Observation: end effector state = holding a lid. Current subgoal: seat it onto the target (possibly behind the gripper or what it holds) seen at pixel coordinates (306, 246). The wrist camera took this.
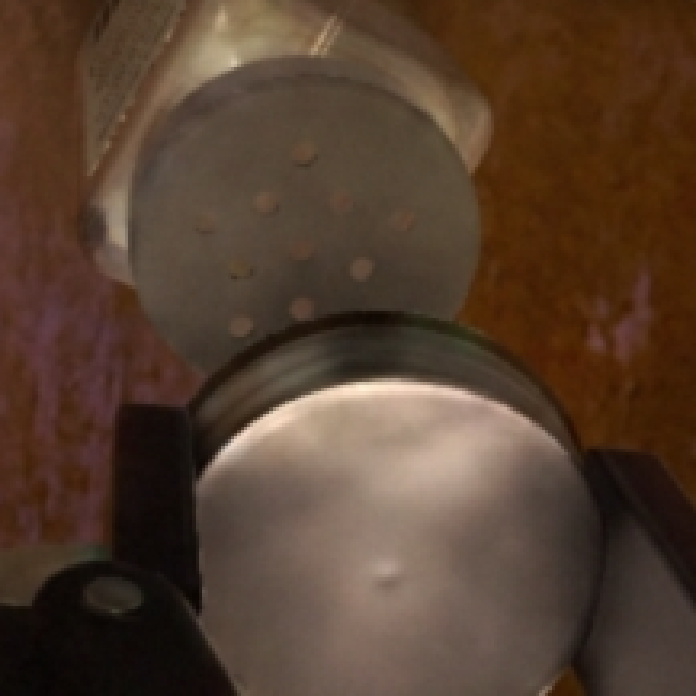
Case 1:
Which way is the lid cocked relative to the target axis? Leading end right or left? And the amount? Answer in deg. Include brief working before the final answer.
Leading end at (368, 500)
10 mm back along its center line: (383, 558)
If it were straight, that would be at (386, 556)
The difference has a component of 4.2 px left
At about 10.41 px/mm, that's 4.2 / 10.41 = 0.4 mm
Its rear end leans asin(0.4 / 10) = 2° that way, so its leading end points right
Final answer: right, 2 degrees
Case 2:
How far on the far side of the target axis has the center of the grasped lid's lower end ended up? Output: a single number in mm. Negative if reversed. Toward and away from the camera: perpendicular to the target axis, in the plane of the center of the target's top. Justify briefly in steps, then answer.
Leading end at (368, 500), target at (306, 246)
Gap along the axis ≈ 24.7 mm
Pushed straight on, it lands at (332, 387)
Its miss has a component of 142.9 px farther from the camera
Scale that way ≈ 7.93 px/mm
Offset = 142.9 / 7.93 = 18.0 mm
Final answer: 18.0
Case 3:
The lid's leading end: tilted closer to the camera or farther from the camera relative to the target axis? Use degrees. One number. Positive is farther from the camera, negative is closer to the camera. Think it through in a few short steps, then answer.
Leading end at (368, 500)
10 mm back along its center line: (383, 558)
If it were straight, that would be at (386, 556)
The difference has a component of 1.7 px farther from the camera
At about 9.09 px/mm, that's 1.7 / 9.09 = 0.2 mm
Its rear end leans asin(0.2 / 10) = 1° that way, so its leading end points closer to the camera
Final answer: -1
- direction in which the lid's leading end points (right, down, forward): [0.03, -0.30, 0.95]
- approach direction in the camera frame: [0.00, -0.27, 0.96]
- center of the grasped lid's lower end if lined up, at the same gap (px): (339, 341)
